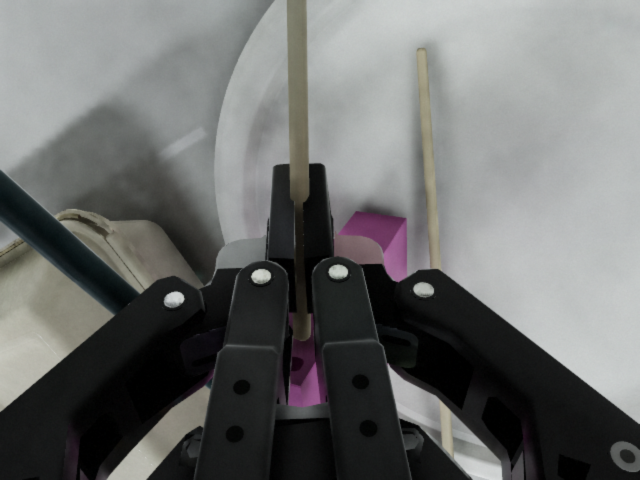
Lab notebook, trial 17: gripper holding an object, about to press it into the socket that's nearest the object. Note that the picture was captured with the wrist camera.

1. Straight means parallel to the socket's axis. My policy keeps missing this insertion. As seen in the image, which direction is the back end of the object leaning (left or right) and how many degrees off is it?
Right, 6 degrees
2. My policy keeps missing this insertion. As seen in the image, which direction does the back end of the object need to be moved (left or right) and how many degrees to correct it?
Left, 6 degrees
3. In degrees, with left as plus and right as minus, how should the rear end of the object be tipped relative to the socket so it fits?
+6°
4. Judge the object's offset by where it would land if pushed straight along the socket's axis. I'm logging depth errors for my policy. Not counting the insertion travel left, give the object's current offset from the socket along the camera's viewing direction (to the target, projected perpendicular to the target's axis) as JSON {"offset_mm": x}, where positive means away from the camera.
{"offset_mm": 9.0}
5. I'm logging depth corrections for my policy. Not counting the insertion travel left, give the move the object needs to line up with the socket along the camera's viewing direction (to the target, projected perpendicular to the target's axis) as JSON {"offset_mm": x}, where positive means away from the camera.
{"offset_mm": -9.0}
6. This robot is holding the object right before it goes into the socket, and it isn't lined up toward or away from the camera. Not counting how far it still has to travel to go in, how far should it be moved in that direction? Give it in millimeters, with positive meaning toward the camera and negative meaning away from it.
+9.0 mm
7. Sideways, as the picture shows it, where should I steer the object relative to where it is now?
Further left
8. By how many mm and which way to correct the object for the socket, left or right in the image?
3.4 mm left
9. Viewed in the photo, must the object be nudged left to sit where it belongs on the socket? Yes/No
Yes
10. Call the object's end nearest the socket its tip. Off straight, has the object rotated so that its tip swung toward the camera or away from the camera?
Toward the camera
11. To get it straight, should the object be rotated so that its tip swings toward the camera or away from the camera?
Away from the camera
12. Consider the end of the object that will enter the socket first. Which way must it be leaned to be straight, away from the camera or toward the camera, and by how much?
Away from the camera, 10°
